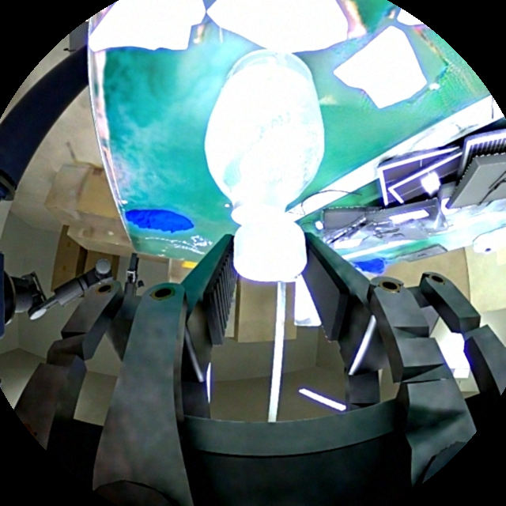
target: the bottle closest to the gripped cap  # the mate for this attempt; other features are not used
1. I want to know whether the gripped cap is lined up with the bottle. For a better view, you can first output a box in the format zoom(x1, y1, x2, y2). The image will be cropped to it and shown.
zoom(180, 150, 340, 310)
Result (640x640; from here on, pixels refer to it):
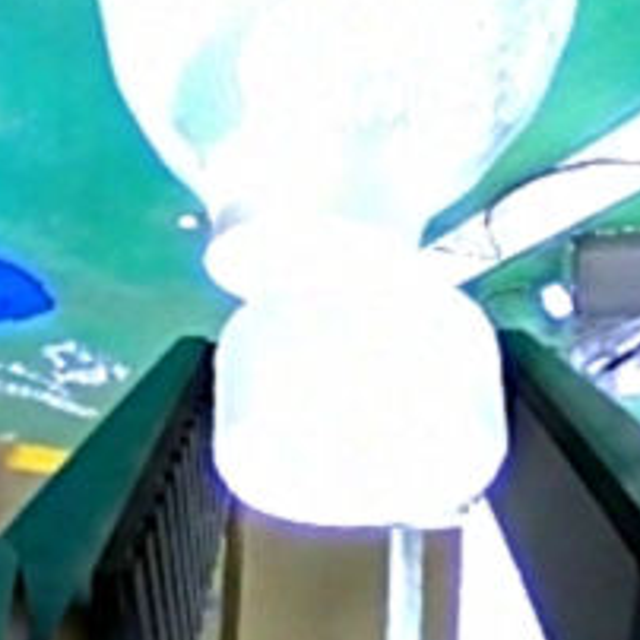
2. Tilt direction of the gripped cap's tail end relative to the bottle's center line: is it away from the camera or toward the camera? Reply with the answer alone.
Toward
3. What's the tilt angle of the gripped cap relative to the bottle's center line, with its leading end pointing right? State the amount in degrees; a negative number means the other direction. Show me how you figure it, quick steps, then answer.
Leading end at (356,354)
10 mm back along its center line: (359,423)
If it were straight, that would be at (353,429)
The difference has a component of 4.7 px right
At about 8.09 px/mm, that's 4.7 / 8.09 = 0.6 mm
Its tail end leans asin(0.6 / 10) = 3° that way, so its leading end points left
Final answer: -3
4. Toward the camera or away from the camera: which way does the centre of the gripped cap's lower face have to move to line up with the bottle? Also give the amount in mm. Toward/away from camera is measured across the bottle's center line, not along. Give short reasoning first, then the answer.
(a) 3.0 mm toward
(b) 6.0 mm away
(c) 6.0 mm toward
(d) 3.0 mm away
Leading end at (356,354), bottle at (312,269)
Gap along the axis ≈ 14.7 mm
Pushed straight on, it lands at (359,252)
Its miss has a component of 19.0 px toward the camera
Scale that way ≈ 3.18 px/mm
Offset = 19.0 / 3.18 = 6.0 mm
Final answer: b
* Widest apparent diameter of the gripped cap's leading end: 278 px
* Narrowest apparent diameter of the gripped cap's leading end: 152 px
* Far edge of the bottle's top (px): (313,310)
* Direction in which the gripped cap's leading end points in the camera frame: [0.00, -0.88, 0.48]
